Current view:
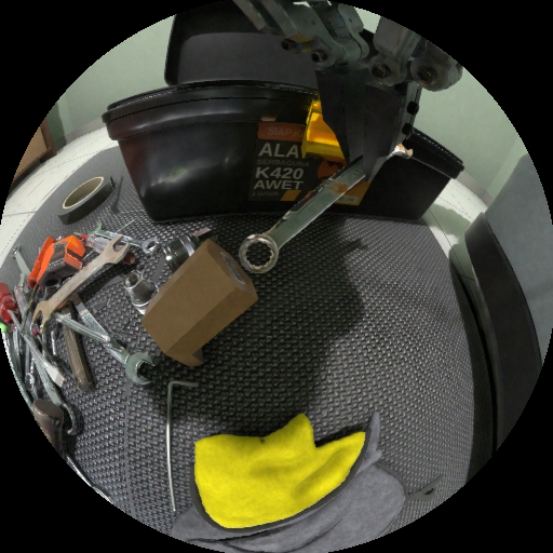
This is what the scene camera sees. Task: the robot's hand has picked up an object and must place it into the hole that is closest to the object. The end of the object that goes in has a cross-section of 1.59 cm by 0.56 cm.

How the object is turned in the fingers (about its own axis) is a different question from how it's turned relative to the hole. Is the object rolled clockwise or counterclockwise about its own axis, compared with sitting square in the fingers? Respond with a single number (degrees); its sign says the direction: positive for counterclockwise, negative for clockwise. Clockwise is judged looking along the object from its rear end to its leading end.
+19
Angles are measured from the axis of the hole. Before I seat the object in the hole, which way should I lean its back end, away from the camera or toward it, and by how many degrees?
Toward the camera, by 8 degrees.
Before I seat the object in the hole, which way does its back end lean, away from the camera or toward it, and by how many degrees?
Away from the camera, by 8 degrees.
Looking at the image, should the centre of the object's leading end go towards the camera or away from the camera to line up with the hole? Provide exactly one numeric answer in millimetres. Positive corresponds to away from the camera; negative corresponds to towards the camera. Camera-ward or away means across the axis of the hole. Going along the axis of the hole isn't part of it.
+1.2
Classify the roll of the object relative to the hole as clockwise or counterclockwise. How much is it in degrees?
counterclockwise, 29°
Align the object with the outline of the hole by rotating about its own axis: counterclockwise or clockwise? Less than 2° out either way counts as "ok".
clockwise
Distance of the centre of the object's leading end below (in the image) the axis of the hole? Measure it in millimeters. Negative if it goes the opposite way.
+2.7
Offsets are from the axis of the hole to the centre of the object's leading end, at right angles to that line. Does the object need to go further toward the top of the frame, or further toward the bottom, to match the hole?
Further toward the top
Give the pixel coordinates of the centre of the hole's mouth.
(232, 267)
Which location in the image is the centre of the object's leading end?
(243, 266)
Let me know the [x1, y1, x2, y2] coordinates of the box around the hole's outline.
[222, 253, 244, 283]
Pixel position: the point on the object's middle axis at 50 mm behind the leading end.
(329, 195)
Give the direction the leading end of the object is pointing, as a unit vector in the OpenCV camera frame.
[-0.75, 0.66, -0.06]
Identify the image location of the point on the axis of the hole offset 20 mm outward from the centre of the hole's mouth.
(269, 235)
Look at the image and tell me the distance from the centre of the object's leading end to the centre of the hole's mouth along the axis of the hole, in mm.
4.1 mm
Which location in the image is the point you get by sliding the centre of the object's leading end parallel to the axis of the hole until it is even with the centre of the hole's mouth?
(236, 272)
